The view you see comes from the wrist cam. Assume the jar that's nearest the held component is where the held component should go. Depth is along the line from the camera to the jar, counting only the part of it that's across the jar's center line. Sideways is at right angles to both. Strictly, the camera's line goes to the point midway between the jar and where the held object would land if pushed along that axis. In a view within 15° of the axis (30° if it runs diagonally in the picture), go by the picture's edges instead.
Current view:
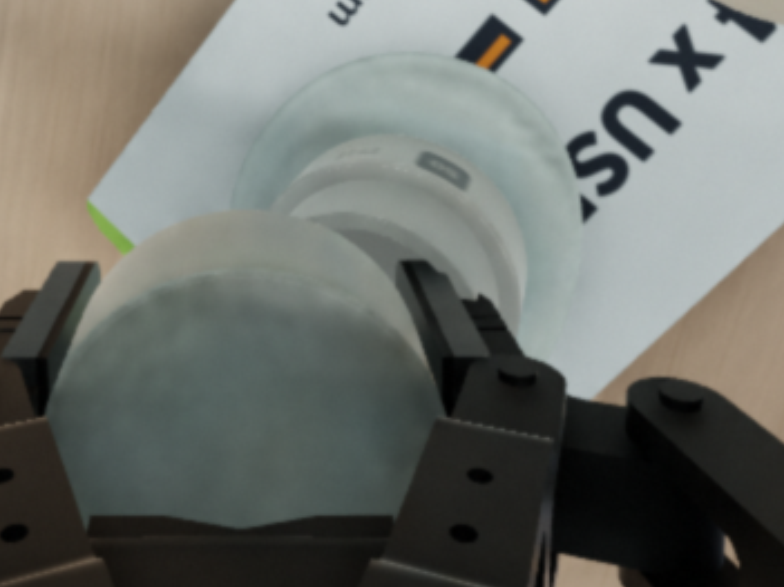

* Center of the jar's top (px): (356, 337)
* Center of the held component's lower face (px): (246, 377)
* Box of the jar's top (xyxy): [235, 213, 488, 457]
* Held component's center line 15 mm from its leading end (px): (245, 433)
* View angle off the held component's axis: 28°
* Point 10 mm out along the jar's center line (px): (342, 365)
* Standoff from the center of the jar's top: 23 mm
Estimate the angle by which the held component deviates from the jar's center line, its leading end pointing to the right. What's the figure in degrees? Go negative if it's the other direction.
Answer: -16
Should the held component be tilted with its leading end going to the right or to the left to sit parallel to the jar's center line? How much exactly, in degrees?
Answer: 16° right
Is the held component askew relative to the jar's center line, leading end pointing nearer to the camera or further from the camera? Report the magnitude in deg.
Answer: 10° further
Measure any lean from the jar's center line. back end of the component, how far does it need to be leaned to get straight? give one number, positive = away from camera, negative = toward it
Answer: +10°
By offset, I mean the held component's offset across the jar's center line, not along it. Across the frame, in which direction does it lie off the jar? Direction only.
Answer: left
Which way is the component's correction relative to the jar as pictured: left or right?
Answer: Right
